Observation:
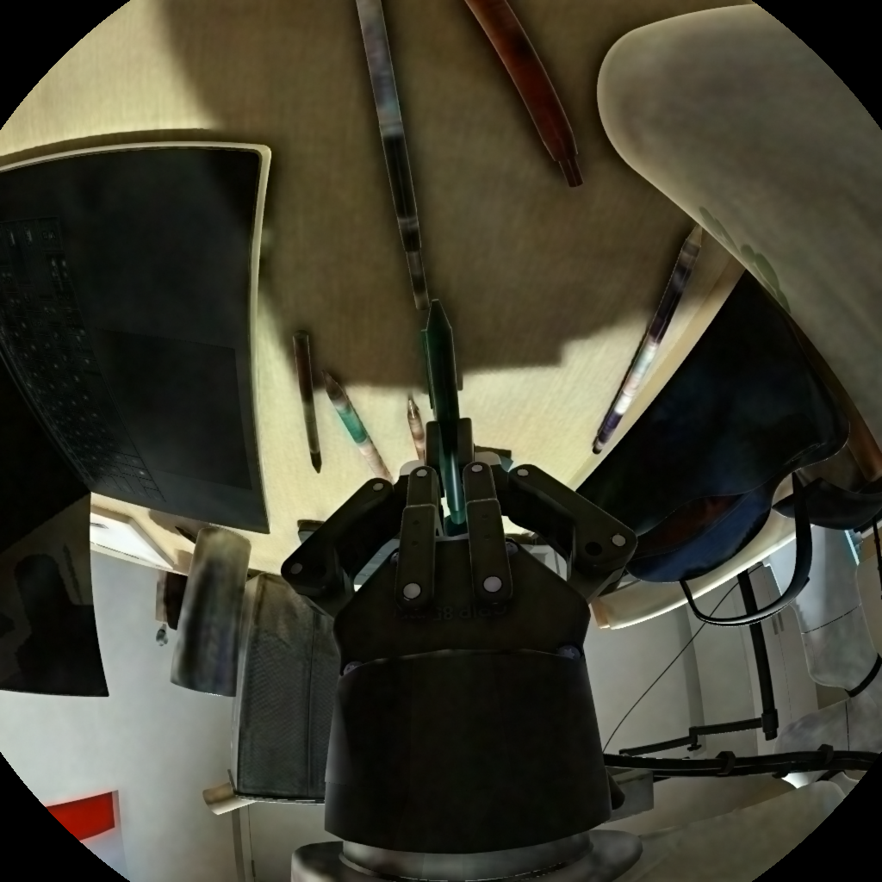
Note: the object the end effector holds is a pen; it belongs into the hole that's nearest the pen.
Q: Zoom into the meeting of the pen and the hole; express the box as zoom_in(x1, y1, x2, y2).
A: zoom_in(420, 450, 530, 560)
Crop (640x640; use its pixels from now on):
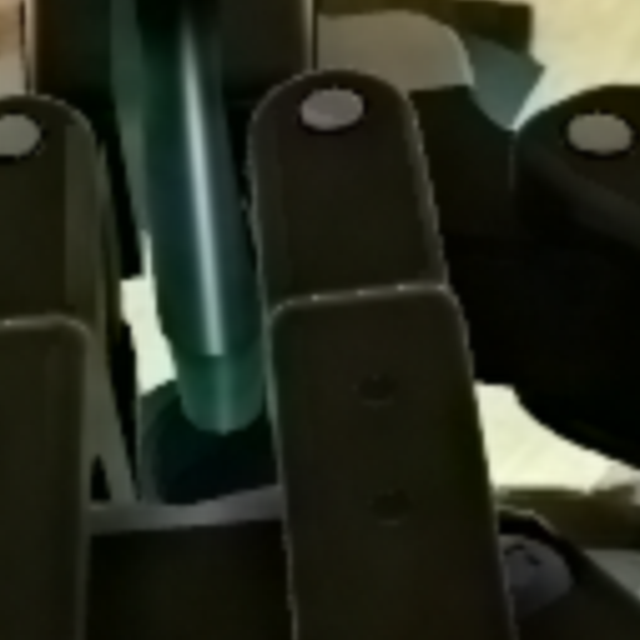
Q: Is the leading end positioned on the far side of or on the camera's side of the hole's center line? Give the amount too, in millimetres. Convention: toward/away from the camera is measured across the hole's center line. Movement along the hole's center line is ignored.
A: 6 mm to the far side
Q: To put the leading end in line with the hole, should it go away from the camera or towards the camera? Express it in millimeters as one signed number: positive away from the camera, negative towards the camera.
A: -6
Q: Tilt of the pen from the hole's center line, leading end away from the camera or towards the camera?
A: towards
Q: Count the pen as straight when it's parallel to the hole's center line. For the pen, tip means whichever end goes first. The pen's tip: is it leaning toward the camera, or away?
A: toward
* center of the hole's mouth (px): [229, 463]
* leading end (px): [223, 403]
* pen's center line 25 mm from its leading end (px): [206, 239]
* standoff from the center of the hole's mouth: 3 mm
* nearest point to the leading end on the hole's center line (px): [228, 453]
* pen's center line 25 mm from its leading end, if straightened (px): [211, 298]
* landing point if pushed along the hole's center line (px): [224, 412]
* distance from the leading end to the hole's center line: 6 mm
